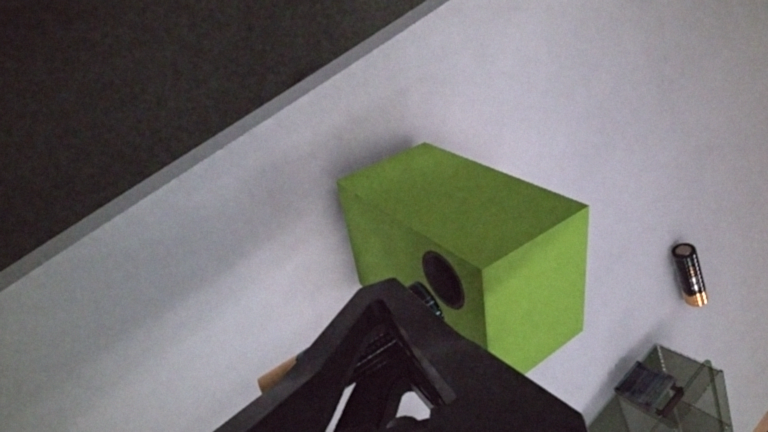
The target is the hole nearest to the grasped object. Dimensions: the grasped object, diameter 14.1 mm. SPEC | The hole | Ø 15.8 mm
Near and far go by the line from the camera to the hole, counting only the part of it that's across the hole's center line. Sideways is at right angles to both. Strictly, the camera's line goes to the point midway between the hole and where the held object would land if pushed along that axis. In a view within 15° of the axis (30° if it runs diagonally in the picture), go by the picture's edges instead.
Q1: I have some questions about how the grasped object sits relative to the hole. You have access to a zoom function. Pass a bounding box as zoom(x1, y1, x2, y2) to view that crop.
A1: zoom(340, 210, 510, 380)
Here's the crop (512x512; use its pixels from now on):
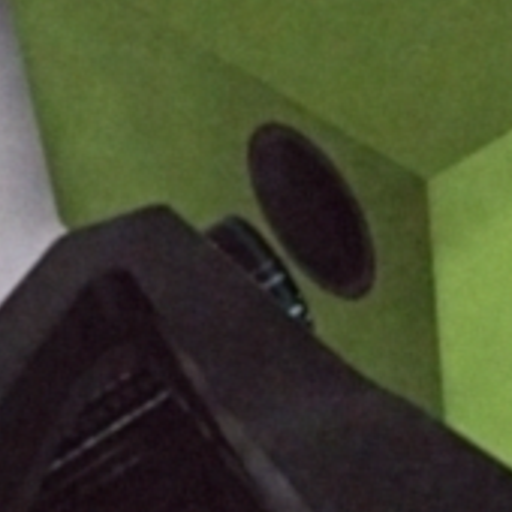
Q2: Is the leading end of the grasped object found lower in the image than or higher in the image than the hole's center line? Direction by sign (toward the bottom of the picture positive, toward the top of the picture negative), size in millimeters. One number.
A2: 3.5
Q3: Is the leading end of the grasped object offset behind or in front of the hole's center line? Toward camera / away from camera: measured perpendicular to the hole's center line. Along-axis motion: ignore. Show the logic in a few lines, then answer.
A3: Leading end at [274, 276], hole at [308, 211]
Gap along the axis ≈ 8.2 mm
Pushed straight in, it lands at [343, 234]
Its miss has a component of 17.0 px toward the viewer
Scale that way ≈ 4.92 px/mm
Offset = 17.0 / 4.92 = 3.5 mm
Answer: in front
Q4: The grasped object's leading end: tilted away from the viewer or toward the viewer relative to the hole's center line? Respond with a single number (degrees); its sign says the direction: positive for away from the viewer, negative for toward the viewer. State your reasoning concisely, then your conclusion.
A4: If it were straight, the grasped object would be seen about 65° from end-on
It's seen about 76° from end-on
Its rear end leans 76 - 65 = 11° away from the viewer, so its leading end points toward the viewer
Answer: -11
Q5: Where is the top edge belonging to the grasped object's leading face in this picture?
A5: [232, 209]
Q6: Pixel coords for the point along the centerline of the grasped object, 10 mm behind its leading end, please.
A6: [181, 335]
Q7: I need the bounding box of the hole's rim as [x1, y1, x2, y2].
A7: [256, 136, 365, 286]
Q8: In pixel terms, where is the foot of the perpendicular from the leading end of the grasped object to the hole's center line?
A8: [241, 251]
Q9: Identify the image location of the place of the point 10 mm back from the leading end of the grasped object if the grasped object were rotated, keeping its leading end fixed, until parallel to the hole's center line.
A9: [185, 329]
